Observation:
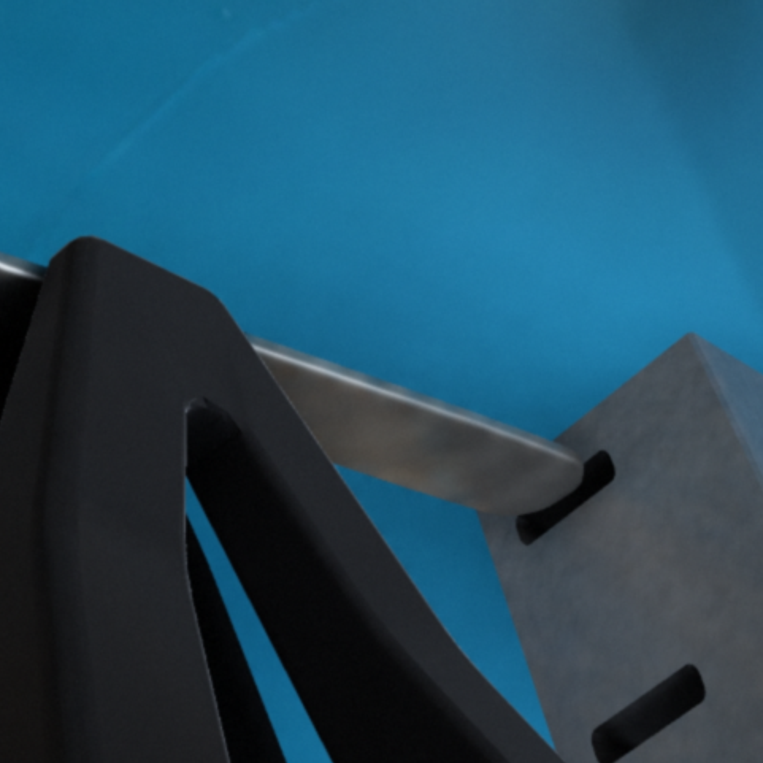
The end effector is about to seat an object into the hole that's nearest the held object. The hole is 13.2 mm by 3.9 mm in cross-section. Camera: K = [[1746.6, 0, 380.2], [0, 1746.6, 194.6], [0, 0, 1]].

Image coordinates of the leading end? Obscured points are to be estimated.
(562, 492)

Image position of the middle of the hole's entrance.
(564, 498)

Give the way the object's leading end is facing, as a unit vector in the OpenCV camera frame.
[0.62, 0.31, 0.72]

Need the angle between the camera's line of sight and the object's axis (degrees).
34.5°

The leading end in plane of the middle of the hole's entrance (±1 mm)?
yes

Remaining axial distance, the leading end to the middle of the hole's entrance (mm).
0.6 mm

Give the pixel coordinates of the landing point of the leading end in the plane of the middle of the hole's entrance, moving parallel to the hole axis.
(565, 494)

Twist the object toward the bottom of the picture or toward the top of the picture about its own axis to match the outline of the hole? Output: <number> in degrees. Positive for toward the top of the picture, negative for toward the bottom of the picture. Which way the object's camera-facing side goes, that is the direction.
+3.4

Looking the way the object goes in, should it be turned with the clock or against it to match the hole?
Against it

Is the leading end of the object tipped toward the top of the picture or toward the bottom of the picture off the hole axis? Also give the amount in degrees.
up, 3.8°

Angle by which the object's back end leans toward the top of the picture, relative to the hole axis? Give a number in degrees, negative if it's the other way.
-3.8

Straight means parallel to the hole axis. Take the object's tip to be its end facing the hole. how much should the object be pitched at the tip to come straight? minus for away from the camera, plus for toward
+9.3°

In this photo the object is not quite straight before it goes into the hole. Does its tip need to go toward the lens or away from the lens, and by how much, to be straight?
Toward the lens, 9.3°

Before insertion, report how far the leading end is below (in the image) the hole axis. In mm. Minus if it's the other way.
-0.4
